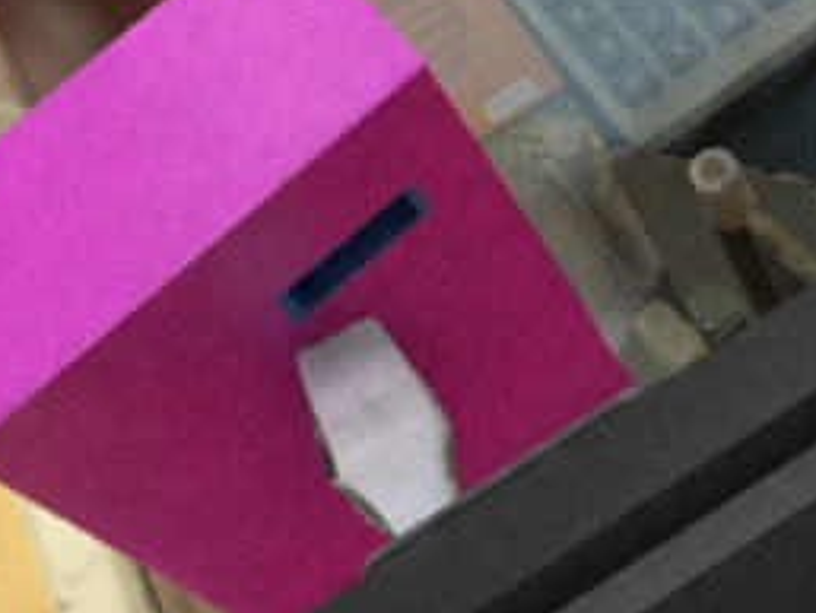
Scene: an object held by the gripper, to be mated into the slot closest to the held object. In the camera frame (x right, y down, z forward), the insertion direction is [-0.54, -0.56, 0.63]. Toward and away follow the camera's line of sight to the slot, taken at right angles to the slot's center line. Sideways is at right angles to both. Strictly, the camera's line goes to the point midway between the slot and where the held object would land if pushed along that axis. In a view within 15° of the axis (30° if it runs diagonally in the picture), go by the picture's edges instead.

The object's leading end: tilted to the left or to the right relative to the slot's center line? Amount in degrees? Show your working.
Leading end at (332, 331)
20 mm back along its center line: (403, 472)
If it were straight, that would be at (428, 457)
The difference has a component of 28.6 px to the left
At about 9.62 px/mm, that's 28.6 / 9.62 = 3.0 mm
Its tail end leans asin(3.0 / 20) = 9° that way, so its leading end points to the right
Final answer: right, 9 degrees

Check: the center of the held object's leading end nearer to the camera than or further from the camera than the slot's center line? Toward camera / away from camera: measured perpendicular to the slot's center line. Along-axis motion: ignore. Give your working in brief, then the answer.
Leading end at (332, 331), slot at (354, 253)
Gap along the axis ≈ 1.8 mm
Pushed straight in, it lands at (324, 321)
Its miss has a component of 33.9 px further from the camera
Scale that way ≈ 5.04 px/mm
Offset = 33.9 / 5.04 = 6.7 mm
Final answer: further

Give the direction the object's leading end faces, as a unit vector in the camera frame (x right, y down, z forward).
[-0.41, -0.62, 0.67]

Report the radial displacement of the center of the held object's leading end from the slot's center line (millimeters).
10.0 mm
